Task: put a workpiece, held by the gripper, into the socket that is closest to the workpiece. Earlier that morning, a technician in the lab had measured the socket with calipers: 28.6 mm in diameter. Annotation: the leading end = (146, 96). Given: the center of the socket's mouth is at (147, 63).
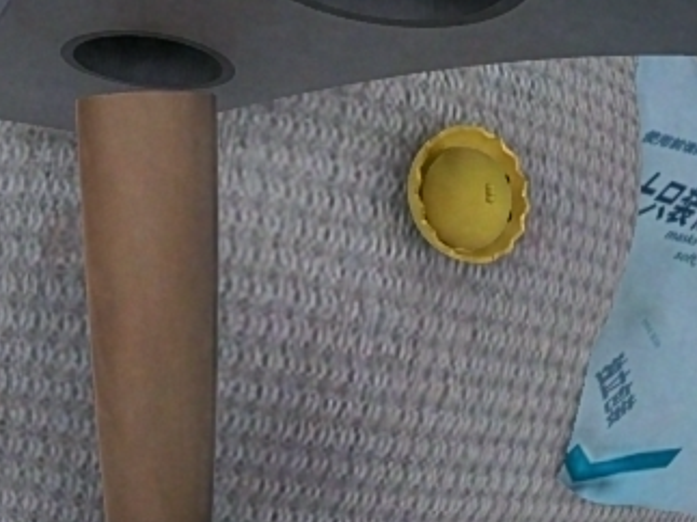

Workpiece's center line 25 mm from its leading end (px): (150, 218)
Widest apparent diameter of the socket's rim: 152 px
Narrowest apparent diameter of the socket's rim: 48 px
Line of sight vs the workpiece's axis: 86 deg
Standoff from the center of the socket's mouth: 0.54 cm
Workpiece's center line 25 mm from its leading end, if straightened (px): (130, 218)
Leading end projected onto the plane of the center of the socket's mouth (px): (149, 71)
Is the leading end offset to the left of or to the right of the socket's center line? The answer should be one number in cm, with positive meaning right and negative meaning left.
+0.06
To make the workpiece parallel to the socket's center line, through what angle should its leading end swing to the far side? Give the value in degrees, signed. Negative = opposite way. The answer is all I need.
+12
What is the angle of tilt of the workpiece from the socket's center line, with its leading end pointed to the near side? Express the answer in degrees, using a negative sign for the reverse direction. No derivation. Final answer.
+12
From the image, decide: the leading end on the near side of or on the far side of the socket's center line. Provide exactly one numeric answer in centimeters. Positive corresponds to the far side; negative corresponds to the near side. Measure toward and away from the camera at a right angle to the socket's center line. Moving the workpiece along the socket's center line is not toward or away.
+0.47
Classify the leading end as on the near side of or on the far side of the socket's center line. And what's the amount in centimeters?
0.47 cm to the far side
